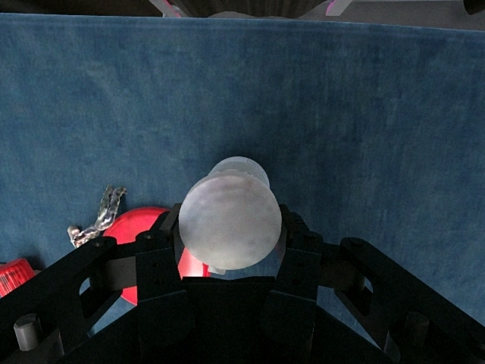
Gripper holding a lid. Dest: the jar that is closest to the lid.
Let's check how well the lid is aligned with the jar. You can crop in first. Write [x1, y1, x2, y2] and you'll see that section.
[120, 110, 310, 300]
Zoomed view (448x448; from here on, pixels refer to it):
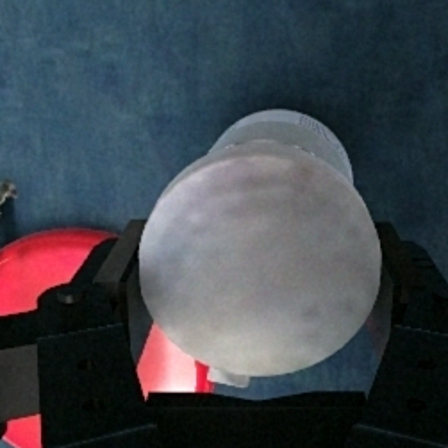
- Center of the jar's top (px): (265, 226)
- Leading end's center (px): (261, 252)
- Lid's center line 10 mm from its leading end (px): (260, 272)
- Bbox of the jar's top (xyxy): [176, 138, 355, 307]
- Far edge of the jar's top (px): (242, 303)
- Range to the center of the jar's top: 16.7 cm
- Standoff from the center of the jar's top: 25.3 mm
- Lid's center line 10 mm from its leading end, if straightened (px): (255, 271)
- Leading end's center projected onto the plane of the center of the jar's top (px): (272, 213)
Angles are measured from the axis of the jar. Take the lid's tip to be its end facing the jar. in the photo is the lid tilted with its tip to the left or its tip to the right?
left
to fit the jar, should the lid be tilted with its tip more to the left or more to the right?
right
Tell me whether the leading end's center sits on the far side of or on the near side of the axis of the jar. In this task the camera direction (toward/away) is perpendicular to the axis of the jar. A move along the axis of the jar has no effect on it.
Near side
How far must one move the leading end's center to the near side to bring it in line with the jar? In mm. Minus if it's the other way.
-4.1
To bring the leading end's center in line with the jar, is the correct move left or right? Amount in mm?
0.8 mm left
